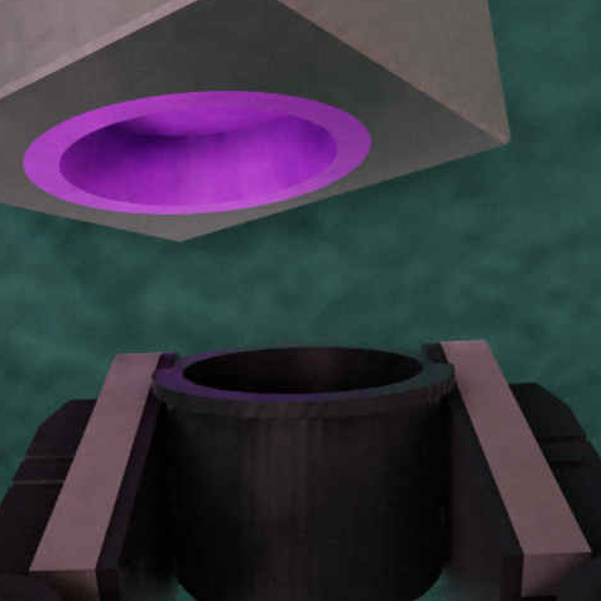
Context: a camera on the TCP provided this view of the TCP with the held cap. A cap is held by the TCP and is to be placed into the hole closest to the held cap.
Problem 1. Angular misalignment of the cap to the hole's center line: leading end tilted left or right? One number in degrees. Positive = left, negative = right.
-3

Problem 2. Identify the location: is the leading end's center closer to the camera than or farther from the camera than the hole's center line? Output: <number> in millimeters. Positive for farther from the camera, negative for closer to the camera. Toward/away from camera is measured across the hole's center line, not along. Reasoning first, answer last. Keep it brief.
Leading end at [302, 367], hole at [200, 164]
Gap along the axis ≈ 25.8 mm
Pushed straight in, it lands at [278, 139]
Its miss has a component of 18.1 px closer to the camera
Scale that way ≈ 3.04 px/mm
Offset = 18.1 / 3.04 = 6.0 mm
Final answer: -6.0

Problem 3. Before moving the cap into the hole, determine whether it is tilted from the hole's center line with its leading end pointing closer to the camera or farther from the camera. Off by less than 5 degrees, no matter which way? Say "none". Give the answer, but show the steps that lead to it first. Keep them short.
If it were straight, the cap would be seen about 84° from end-on
It's seen about 101° from end-on
Its rear end leans 101 - 84 = 17° farther from the camera, so its leading end points closer to the camera
Final answer: Closer
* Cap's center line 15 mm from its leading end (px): [306, 506]
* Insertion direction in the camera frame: [-0.10, -0.97, 0.23]
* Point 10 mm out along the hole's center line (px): [207, 245]
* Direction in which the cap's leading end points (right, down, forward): [-0.03, -1.00, -0.06]
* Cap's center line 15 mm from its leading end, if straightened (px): [317, 514]
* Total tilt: 17 degrees
